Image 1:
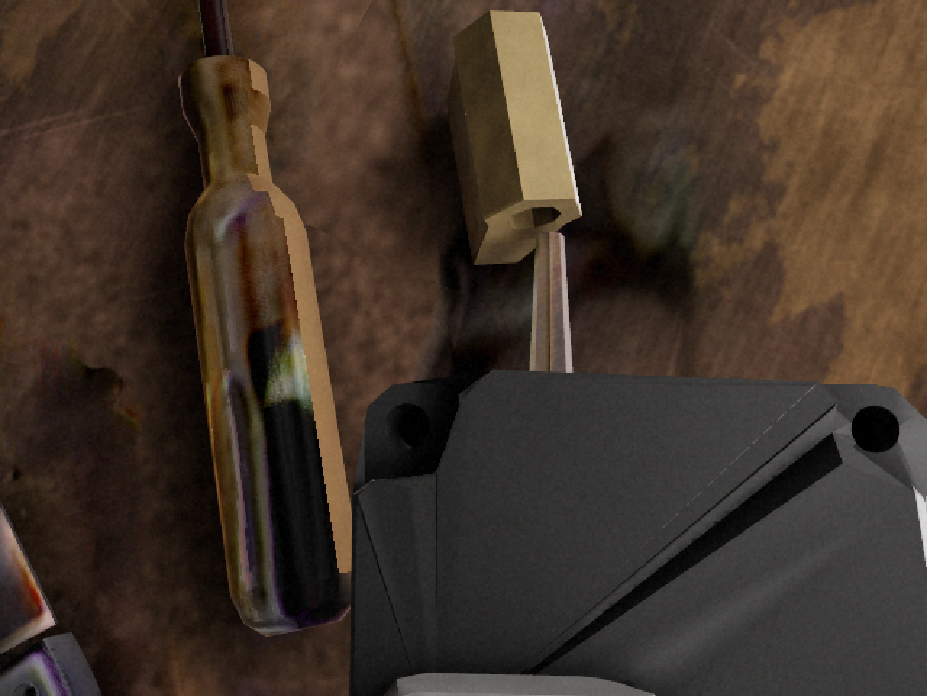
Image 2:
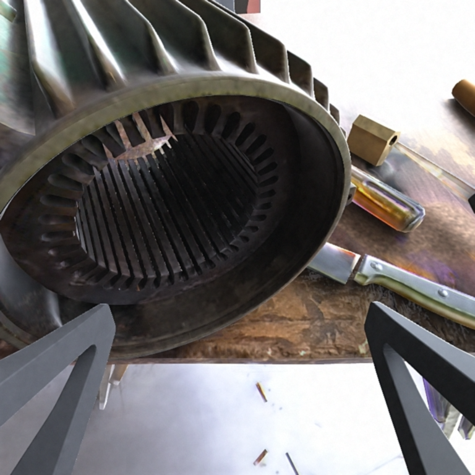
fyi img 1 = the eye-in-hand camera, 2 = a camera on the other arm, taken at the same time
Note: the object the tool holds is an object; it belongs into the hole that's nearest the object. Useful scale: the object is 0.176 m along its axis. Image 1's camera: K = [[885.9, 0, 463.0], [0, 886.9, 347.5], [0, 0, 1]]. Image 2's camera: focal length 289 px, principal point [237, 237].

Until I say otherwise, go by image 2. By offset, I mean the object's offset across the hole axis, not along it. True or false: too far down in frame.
True
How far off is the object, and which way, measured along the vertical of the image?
1.3 mm toward the bottom
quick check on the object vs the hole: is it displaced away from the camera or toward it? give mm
away from the camera, 4.4 mm
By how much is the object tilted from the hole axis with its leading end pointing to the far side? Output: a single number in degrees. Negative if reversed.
8
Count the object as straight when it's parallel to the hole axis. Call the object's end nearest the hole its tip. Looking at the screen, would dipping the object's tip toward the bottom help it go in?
Yes
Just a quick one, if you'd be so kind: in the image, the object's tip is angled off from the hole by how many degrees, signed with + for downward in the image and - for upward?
-6°
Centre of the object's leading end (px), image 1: [549, 236]
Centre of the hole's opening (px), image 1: [533, 218]
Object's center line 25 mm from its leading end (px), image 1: [550, 349]
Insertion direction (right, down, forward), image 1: [-0.15, -0.96, 0.23]
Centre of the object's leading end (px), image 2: [396, 144]
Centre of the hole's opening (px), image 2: [393, 140]
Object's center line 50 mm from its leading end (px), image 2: [437, 172]
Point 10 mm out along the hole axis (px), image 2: [401, 145]
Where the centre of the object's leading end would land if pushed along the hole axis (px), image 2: [393, 142]
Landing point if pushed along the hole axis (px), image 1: [547, 221]
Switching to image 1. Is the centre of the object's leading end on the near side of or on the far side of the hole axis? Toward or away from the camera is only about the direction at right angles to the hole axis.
Far side
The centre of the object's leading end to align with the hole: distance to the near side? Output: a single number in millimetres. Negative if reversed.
3.7
